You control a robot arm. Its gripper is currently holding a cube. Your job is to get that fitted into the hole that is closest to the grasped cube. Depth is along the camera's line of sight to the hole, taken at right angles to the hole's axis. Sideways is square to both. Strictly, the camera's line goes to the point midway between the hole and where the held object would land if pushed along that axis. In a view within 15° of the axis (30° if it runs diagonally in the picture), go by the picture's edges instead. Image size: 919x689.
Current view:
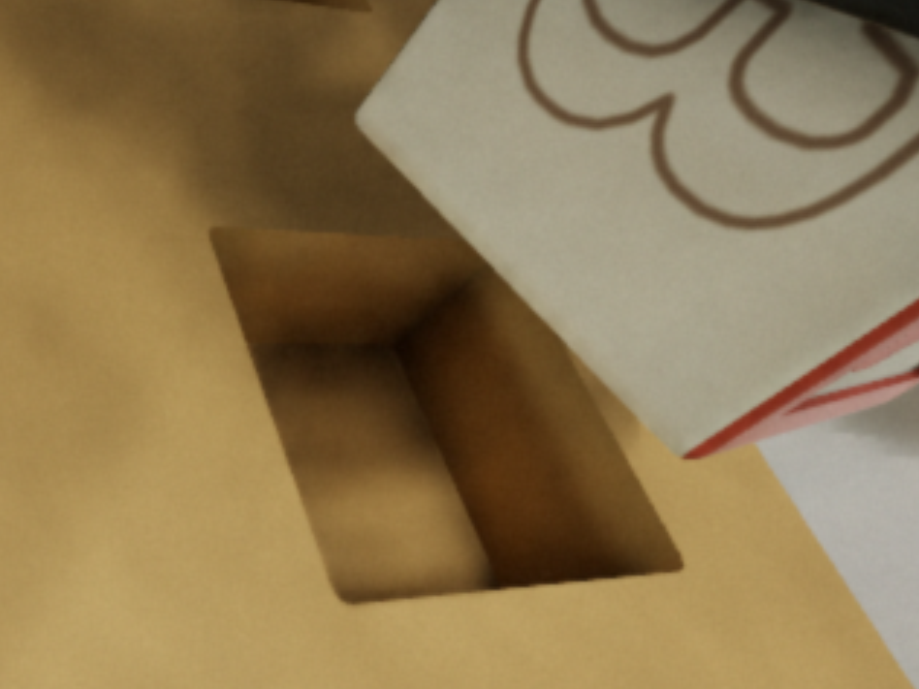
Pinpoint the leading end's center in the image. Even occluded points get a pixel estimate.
(609, 264)
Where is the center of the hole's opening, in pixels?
(437, 391)
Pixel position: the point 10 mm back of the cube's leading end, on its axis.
(740, 146)
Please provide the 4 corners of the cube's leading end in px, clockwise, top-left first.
(341, 118), (568, 140), (877, 409), (678, 471)
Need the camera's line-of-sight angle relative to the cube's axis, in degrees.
73
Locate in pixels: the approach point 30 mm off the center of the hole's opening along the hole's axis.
(797, 114)
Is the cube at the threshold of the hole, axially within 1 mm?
No
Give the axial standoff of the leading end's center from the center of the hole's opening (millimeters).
15.5
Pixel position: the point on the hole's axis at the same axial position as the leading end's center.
(586, 276)
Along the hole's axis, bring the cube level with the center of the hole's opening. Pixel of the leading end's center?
(459, 378)
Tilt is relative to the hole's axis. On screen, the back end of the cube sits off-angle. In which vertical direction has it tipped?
Up
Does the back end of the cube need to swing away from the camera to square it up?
No
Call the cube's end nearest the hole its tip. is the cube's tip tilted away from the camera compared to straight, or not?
no
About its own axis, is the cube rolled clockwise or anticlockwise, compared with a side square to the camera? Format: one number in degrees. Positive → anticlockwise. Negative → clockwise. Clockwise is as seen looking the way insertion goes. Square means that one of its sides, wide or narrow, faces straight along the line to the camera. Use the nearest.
-17
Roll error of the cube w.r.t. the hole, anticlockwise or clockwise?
Anticlockwise
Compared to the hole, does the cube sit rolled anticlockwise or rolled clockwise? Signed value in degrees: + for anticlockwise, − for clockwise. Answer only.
12
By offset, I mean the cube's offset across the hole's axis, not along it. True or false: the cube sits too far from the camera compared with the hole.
True
